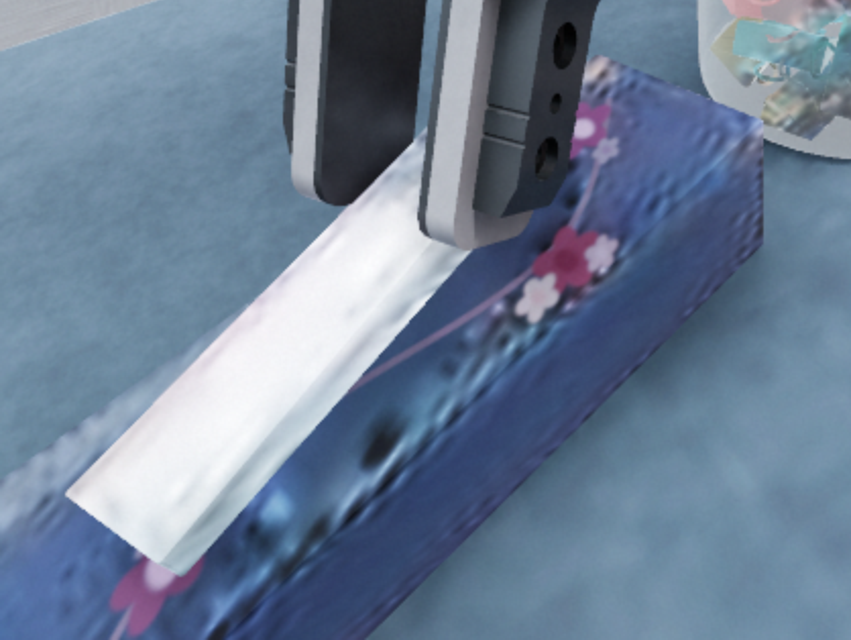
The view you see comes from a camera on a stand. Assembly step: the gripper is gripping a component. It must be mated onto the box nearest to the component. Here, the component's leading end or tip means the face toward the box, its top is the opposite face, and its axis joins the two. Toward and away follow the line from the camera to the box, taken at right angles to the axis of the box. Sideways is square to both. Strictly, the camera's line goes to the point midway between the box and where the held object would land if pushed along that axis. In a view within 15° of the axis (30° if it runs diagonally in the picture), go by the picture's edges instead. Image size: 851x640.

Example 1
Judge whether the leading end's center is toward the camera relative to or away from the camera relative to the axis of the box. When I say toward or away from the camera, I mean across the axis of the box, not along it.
toward
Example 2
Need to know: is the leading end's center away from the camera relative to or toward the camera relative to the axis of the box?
toward
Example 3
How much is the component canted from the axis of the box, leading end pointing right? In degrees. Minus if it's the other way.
1
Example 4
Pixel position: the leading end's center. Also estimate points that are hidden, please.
[337, 328]
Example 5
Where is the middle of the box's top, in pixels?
[404, 312]
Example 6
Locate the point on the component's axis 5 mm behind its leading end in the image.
[326, 307]
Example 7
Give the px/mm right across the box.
5.5
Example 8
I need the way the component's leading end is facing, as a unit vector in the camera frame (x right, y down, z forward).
[0.18, 0.69, 0.70]
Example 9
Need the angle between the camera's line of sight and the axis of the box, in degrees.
44°
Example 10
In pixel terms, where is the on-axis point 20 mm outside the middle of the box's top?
[372, 234]
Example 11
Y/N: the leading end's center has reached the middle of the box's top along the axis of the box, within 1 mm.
no
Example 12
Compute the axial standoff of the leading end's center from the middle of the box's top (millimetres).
16 mm
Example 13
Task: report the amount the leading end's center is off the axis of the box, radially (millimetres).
17 mm
